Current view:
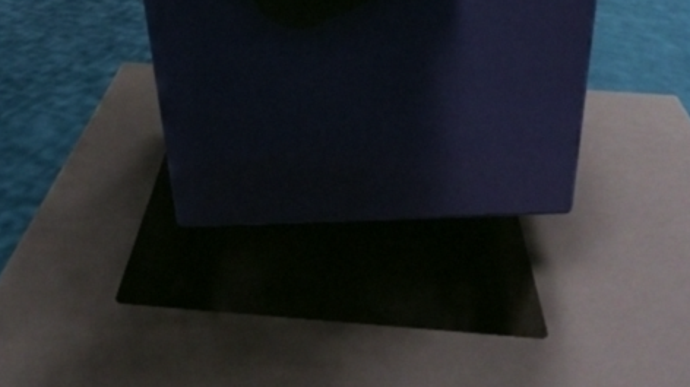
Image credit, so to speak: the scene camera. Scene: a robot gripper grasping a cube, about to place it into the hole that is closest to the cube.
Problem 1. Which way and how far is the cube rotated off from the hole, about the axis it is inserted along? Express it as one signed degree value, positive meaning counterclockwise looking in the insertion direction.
+4.4°
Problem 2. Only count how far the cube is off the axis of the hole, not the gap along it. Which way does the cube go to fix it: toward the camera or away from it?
Toward the camera, 8.0 mm.
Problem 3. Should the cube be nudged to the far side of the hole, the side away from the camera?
No
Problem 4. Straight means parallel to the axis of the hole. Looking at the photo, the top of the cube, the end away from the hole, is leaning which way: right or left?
left
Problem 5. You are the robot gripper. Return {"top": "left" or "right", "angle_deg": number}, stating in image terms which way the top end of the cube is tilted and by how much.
{"top": "left", "angle_deg": 4.7}
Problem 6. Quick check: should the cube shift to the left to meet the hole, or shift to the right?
It should shift to the left.
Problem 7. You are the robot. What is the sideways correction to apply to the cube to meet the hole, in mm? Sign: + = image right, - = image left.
-3.0 mm
